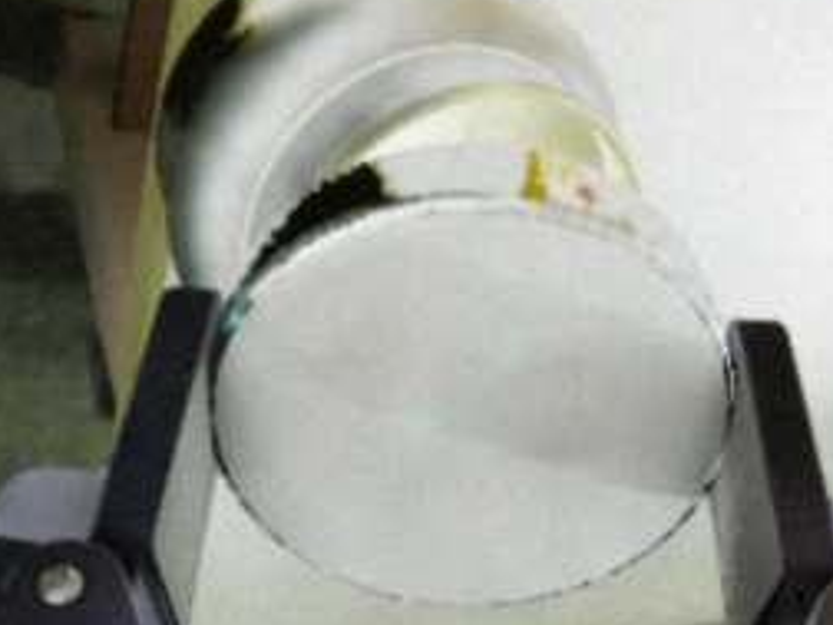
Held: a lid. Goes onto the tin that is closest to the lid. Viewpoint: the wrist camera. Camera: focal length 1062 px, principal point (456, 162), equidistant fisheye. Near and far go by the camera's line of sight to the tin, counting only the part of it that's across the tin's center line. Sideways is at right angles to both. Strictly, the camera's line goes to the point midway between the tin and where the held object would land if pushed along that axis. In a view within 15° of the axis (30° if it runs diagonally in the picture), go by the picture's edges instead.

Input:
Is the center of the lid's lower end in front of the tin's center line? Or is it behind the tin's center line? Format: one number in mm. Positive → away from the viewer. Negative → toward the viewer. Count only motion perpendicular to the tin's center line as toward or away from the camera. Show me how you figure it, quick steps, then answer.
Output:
Leading end at (470, 368), tin at (476, 281)
Gap along the axis ≈ 19.4 mm
Pushed straight on, it lands at (414, 293)
Its miss has a component of 29.6 px toward the viewer
Scale that way ≈ 5.46 px/mm
Offset = 29.6 / 5.46 = 5.4 mm
So: -5.4
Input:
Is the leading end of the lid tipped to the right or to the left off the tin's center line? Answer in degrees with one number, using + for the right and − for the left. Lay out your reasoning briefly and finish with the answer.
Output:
Leading end at (470, 368)
10 mm back along its center line: (471, 418)
If it were straight, that would be at (504, 413)
The difference has a component of 29.3 px to the left
At about 8.34 px/mm, that's 29.3 / 8.34 = 3.5 mm
Its back end leans asin(3.5 / 10) = 20° that way, so its leading end points to the right
So: +20
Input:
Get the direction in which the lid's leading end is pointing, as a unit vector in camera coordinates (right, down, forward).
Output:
[0.01, -0.44, 0.90]
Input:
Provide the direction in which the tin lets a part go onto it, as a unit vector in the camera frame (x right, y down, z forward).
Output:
[-0.40, -0.39, 0.83]
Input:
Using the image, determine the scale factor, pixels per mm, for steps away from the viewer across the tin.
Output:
5.3
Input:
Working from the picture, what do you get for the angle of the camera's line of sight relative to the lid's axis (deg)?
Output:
37°
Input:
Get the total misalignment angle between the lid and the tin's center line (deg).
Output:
24°
